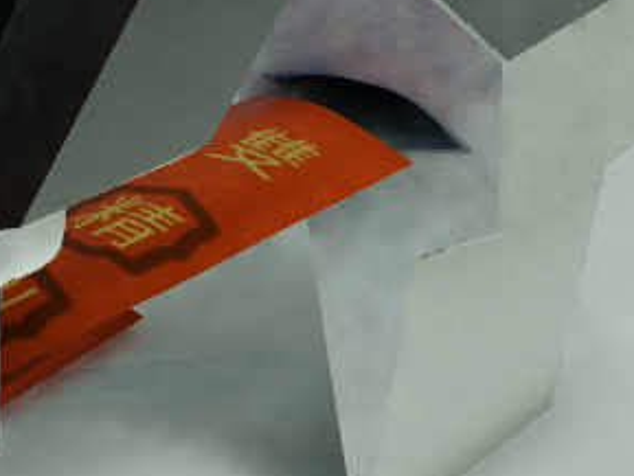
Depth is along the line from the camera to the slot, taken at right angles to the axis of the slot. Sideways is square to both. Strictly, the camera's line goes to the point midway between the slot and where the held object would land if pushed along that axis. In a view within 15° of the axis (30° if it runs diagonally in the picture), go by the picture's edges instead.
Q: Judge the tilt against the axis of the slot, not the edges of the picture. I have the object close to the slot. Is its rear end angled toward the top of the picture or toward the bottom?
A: Top
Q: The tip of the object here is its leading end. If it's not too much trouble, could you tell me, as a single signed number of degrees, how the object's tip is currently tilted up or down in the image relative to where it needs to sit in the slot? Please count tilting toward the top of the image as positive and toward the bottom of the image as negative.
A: -3°
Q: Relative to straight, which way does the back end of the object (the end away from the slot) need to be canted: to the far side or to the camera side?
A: Camera side
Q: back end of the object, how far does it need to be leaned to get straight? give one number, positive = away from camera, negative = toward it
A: -2°
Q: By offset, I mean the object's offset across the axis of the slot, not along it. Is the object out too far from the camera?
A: Yes
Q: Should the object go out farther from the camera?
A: No
